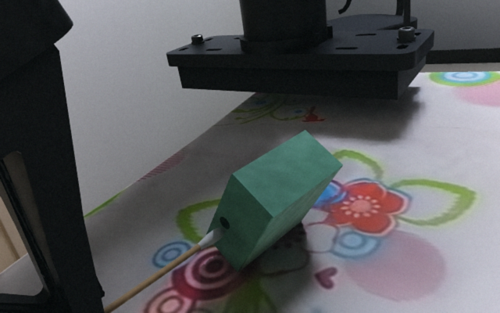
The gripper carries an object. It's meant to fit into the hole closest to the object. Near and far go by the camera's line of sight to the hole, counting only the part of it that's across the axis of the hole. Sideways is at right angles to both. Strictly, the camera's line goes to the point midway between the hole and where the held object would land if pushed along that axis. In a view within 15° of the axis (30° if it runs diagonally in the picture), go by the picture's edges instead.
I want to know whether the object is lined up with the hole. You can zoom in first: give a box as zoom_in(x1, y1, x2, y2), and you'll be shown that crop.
zoom_in(140, 190, 250, 300)
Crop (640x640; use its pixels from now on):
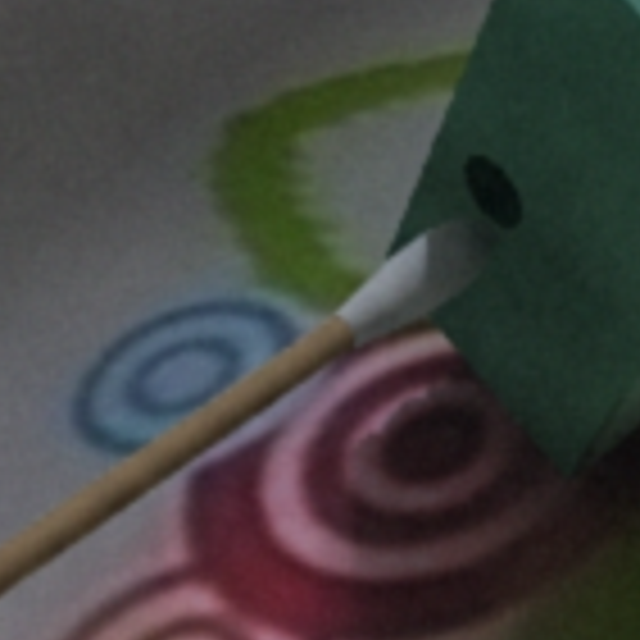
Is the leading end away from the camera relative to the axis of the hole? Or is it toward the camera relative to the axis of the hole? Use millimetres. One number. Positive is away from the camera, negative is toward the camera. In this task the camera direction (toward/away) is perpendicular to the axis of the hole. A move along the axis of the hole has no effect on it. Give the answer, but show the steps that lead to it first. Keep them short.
Leading end at (489, 229), hole at (492, 191)
Gap along the axis ≈ 0.7 mm
Pushed straight in, it lands at (498, 223)
Its miss has a component of 12.7 px away from the camera
Scale that way ≈ 7.74 px/mm
Offset = 12.7 / 7.74 = 1.6 mm
Final answer: 1.6
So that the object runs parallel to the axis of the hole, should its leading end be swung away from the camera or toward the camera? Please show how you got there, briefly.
If it were straight, the object would be seen about 62° from end-on
It's seen about 60° from end-on
Its rear end leans 62 - 60 = 2° toward the camera, so its leading end points away from the camera
Final answer: toward
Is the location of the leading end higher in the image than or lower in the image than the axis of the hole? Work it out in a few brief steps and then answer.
Leading end at (489, 229), hole at (492, 191)
Gap along the axis ≈ 0.7 mm
Pushed straight in, it lands at (498, 223)
Its miss has a component of 29.0 px down in the image
Scale that way ≈ 16.24 px/mm
Offset = 29.0 / 16.24 = 1.8 mm
Final answer: lower
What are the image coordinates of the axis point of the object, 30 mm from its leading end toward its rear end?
(91, 508)
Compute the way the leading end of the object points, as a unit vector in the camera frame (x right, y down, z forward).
[0.68, -0.39, 0.62]
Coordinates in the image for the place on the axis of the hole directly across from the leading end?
(484, 197)
